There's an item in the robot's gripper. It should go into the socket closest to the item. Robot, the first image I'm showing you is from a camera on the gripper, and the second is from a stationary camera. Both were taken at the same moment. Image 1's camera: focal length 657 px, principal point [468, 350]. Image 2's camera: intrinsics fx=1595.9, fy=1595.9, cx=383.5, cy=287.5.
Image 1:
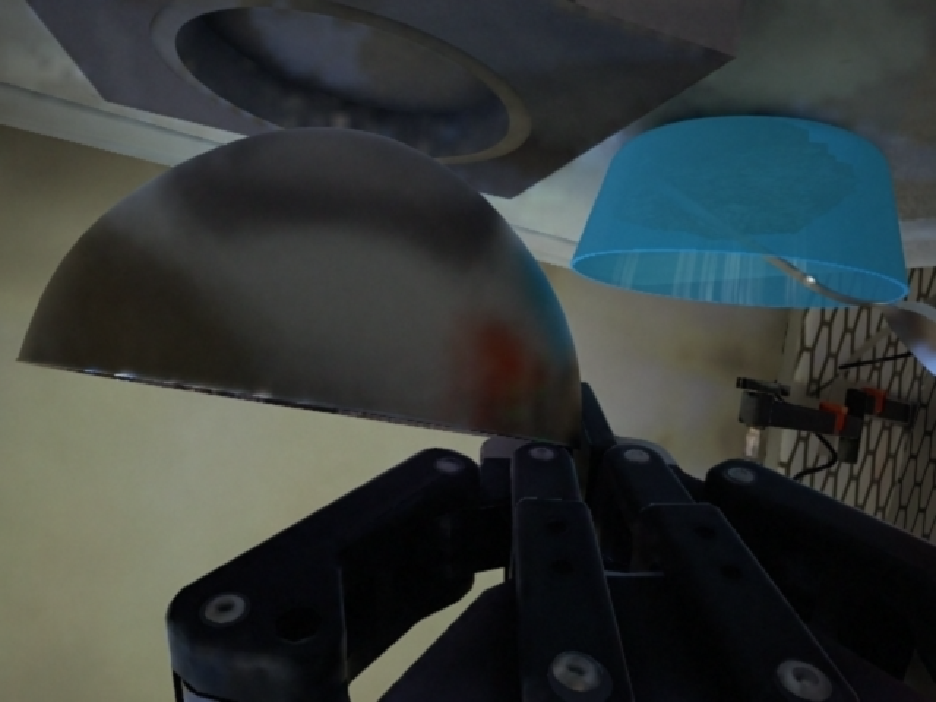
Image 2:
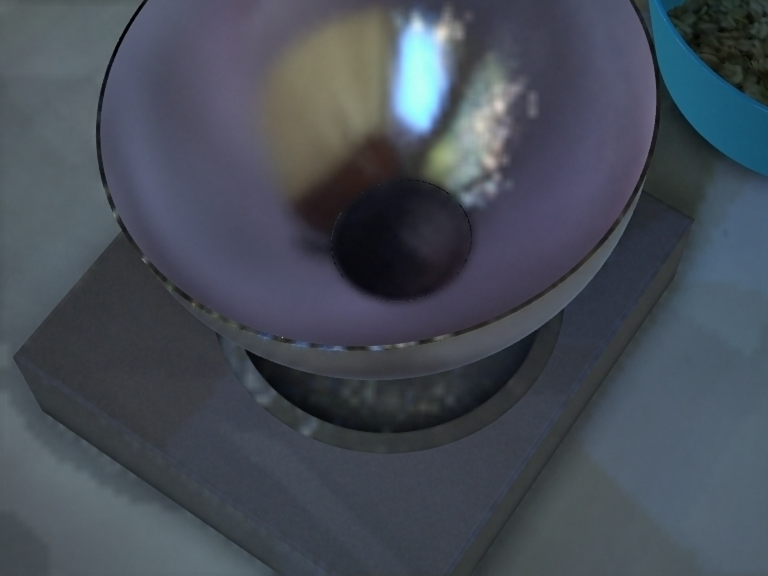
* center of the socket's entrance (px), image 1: [350, 99]
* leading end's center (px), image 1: [368, 161]
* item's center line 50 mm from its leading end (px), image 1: [330, 358]
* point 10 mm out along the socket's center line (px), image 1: [343, 139]
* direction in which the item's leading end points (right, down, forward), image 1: [0.16, -0.98, 0.14]
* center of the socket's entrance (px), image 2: [387, 285]
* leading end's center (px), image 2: [402, 240]
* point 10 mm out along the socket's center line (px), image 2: [387, 268]
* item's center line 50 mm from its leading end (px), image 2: [379, 129]
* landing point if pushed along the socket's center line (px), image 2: [402, 265]
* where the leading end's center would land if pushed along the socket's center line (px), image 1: [378, 107]
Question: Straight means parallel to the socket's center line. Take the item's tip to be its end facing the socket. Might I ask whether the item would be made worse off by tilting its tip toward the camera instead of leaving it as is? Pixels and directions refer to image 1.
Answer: No
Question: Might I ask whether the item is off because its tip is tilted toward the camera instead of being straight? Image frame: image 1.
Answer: No
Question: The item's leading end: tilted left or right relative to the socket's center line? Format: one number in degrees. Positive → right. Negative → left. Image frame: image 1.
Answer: 1
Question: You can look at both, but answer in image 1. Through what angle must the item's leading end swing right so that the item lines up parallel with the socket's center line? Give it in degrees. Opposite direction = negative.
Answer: -1
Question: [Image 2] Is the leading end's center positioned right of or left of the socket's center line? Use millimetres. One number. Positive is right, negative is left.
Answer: 3.8
